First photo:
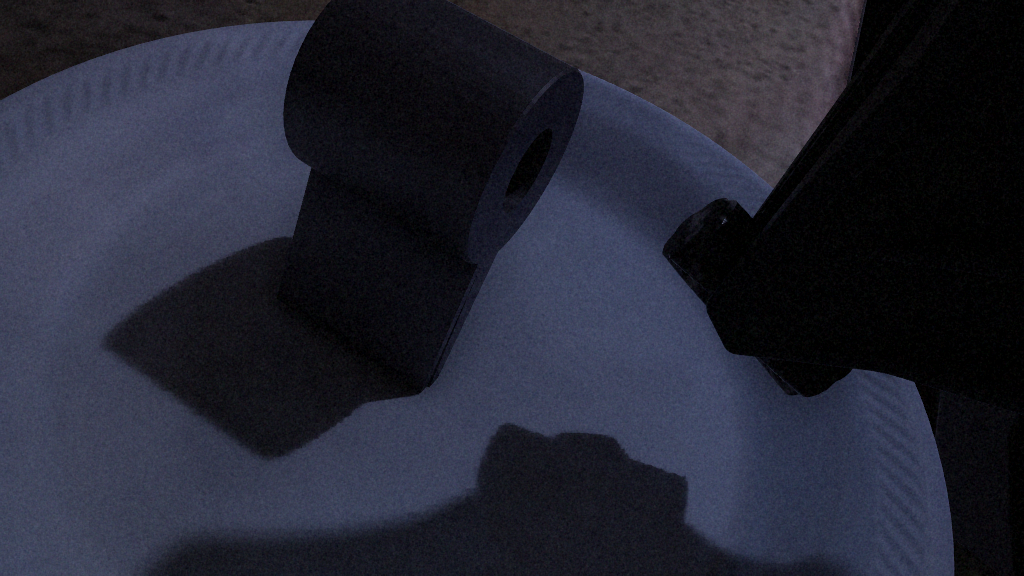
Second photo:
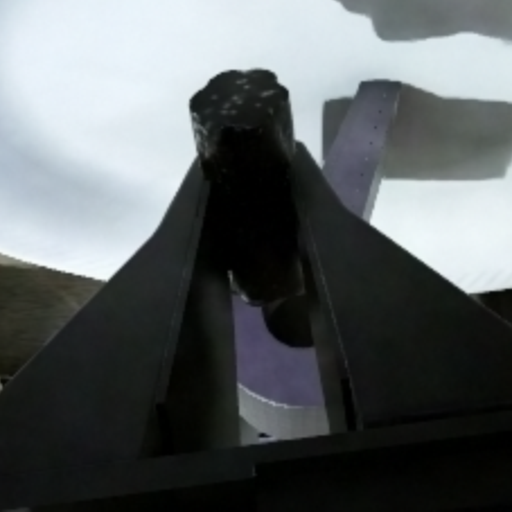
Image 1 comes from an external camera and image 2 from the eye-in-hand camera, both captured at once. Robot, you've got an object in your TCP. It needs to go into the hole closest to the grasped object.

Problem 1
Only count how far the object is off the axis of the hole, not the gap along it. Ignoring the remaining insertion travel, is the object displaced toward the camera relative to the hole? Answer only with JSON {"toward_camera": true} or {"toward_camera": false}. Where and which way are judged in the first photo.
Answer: {"toward_camera": false}
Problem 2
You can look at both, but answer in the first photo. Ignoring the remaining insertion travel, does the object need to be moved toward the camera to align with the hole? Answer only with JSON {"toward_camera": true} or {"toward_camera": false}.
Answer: {"toward_camera": true}
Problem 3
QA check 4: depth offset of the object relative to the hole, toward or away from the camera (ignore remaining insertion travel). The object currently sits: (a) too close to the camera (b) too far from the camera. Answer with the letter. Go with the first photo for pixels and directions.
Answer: b
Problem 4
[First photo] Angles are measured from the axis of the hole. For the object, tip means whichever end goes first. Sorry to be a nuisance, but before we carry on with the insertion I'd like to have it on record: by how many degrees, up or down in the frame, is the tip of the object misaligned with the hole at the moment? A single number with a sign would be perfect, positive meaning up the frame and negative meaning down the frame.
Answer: +18°
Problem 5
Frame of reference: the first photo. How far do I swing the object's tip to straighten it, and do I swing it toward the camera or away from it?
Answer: 22°, away from the camera
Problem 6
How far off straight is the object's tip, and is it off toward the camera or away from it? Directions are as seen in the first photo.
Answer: 22°, toward the camera
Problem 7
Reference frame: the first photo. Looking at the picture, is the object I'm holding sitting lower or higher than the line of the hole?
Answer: higher
